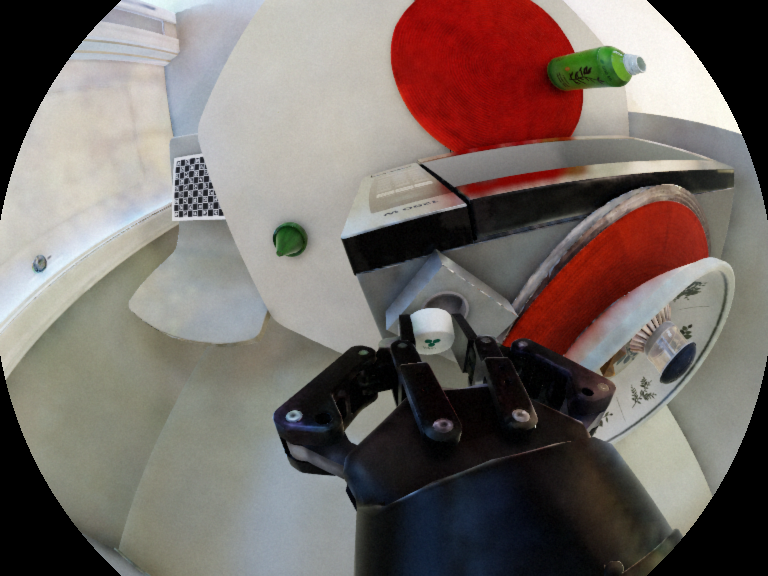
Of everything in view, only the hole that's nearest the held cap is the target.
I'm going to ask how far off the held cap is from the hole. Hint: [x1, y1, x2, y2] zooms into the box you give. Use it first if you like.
[340, 250, 480, 390]
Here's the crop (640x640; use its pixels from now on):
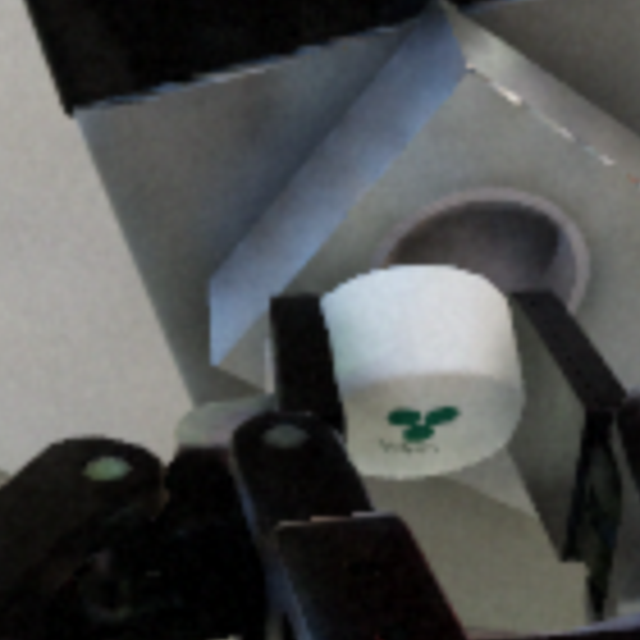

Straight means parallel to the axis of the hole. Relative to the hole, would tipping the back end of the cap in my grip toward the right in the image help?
Yes

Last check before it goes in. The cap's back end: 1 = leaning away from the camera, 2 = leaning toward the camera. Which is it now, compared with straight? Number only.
1

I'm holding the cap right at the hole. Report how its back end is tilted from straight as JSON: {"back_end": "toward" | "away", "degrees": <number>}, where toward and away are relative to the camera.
{"back_end": "away", "degrees": 15}

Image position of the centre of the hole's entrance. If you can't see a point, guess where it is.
[477, 285]

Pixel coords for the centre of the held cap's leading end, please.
[406, 325]

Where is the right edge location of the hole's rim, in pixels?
[575, 257]

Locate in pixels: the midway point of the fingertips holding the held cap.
[408, 358]

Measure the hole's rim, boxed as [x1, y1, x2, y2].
[376, 199, 576, 363]

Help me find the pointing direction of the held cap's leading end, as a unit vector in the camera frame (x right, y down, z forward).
[-0.01, -0.74, 0.67]

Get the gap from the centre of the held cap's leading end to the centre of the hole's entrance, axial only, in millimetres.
8.8 mm

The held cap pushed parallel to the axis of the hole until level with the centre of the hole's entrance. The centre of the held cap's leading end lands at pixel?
[397, 287]

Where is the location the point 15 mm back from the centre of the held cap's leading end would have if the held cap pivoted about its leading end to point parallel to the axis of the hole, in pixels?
[422, 396]
